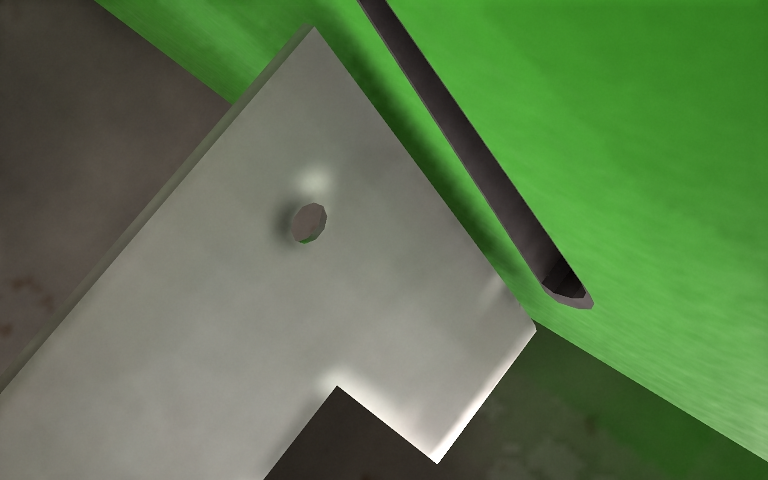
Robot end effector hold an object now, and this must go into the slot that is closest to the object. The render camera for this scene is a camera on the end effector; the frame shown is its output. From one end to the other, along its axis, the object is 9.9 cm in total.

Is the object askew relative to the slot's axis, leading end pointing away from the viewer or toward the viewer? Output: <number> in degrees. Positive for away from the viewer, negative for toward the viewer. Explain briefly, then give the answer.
If it were straight, the object would be seen about 78° from end-on
It's seen about 77° from end-on
Its back end leans 78 - 77 = 1° toward the viewer, so its leading end points away from the viewer
Answer: 1
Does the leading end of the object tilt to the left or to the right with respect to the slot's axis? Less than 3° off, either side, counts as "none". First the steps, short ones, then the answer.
Leading end at (457, 224)
20 mm back along its center line: (315, 406)
If it were straight, that would be at (317, 407)
The difference has a component of 2.2 px to the left
At about 11.77 px/mm, that's 2.2 / 11.77 = 0.2 mm
Its back end leans asin(0.2 / 20) = 1° that way, so its leading end points to the right
Answer: none
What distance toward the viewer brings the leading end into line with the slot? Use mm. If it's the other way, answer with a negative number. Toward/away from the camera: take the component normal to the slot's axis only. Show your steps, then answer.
Leading end at (457, 224), slot at (484, 157)
Gap along the axis ≈ 3.0 mm
Pushed straight in, it lands at (477, 198)
Its miss has a component of 36.7 px away from the viewer
Scale that way ≈ 3.17 px/mm
Offset = 36.7 / 3.17 = 11.6 mm
Answer: 11.6
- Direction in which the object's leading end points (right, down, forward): [0.62, -0.77, 0.16]
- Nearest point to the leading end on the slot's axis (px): (461, 188)
